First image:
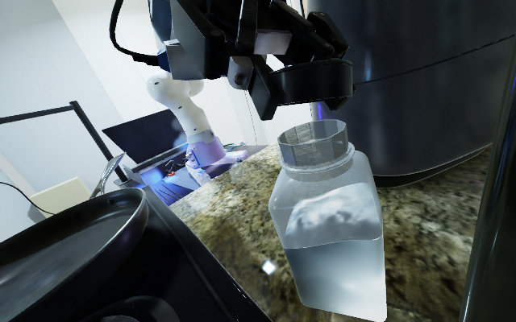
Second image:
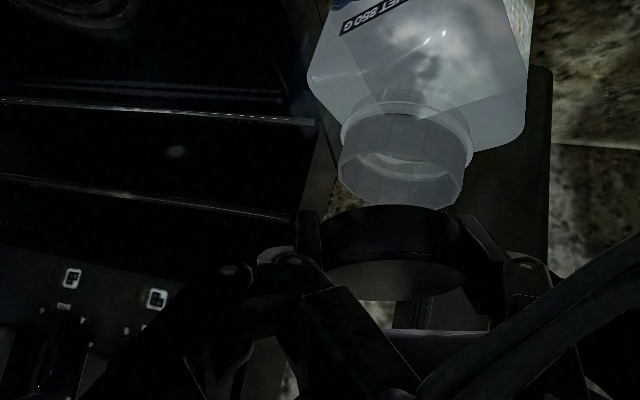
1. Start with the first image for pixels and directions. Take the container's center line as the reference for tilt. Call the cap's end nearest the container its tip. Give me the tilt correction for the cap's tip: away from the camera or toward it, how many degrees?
Away from the camera, 11°
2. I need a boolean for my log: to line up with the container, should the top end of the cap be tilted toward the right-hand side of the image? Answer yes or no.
no
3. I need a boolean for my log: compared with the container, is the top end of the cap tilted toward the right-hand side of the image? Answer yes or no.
yes
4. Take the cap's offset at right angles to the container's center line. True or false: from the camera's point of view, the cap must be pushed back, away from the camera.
True
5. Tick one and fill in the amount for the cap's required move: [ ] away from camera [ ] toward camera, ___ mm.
Away from camera, 2.4 mm
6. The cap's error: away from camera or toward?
Toward the camera.
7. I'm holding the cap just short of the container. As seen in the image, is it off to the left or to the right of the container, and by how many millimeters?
To the right, 2.0 mm
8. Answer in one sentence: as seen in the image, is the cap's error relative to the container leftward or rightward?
Its error is rightward.
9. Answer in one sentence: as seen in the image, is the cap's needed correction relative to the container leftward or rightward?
Its needed correction is leftward.
